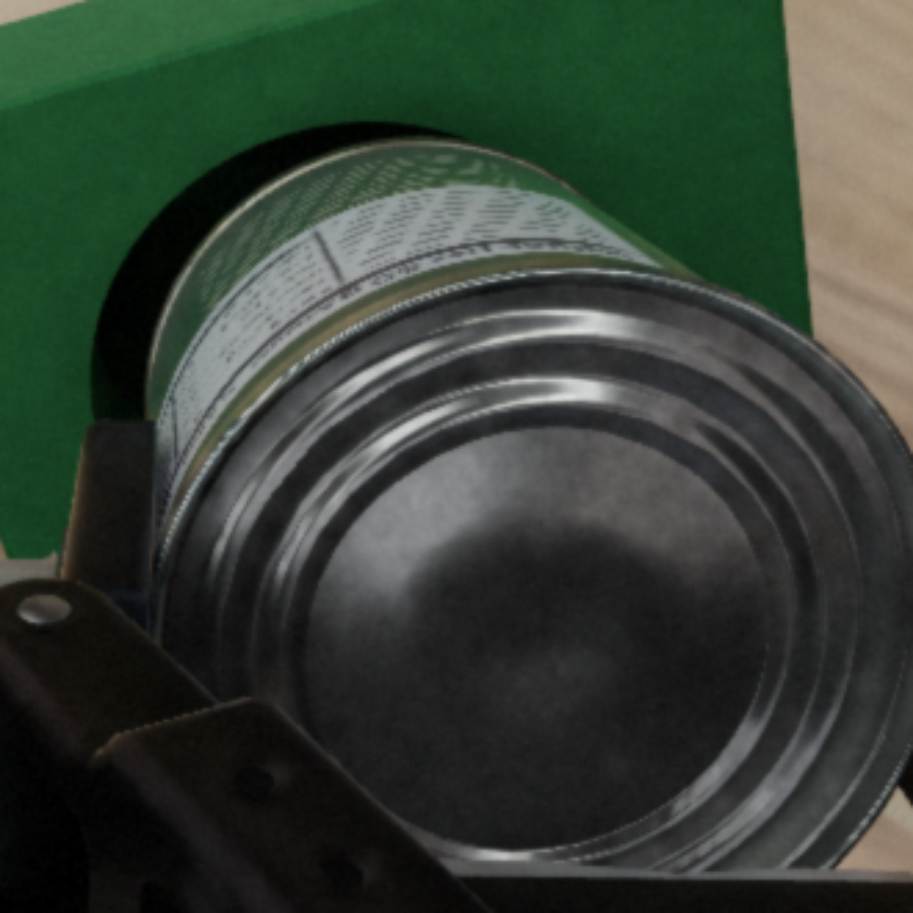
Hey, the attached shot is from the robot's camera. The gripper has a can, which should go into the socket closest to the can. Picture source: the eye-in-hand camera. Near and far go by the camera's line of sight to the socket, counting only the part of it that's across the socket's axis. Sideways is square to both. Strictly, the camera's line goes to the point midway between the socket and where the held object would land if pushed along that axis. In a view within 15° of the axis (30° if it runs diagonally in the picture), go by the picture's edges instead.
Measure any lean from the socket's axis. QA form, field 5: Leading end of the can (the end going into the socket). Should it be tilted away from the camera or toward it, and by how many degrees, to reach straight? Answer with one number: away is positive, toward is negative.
-9.3°

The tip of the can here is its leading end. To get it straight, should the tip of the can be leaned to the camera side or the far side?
Lean it 9.3° to the camera side.

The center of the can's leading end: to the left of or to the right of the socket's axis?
right

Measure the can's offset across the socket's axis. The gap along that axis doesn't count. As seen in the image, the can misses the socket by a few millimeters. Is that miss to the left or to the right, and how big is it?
To the right, 5.4 mm
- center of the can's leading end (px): (405, 399)
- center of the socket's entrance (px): (351, 377)
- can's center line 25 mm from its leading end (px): (439, 464)
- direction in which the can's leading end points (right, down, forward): [-0.01, -0.32, 0.95]
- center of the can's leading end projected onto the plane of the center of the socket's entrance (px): (390, 364)
